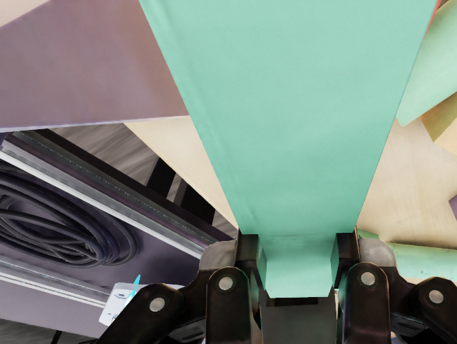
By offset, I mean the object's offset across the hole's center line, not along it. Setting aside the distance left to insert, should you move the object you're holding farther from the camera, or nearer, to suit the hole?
Farther
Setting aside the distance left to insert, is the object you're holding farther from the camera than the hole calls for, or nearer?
Nearer
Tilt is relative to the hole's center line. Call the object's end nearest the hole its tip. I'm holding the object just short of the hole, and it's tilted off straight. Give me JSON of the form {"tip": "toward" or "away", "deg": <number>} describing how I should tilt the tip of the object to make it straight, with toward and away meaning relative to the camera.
{"tip": "toward", "deg": 13}
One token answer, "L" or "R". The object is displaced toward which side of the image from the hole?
R
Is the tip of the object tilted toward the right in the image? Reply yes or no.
no
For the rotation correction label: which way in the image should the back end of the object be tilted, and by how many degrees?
Left, 4°
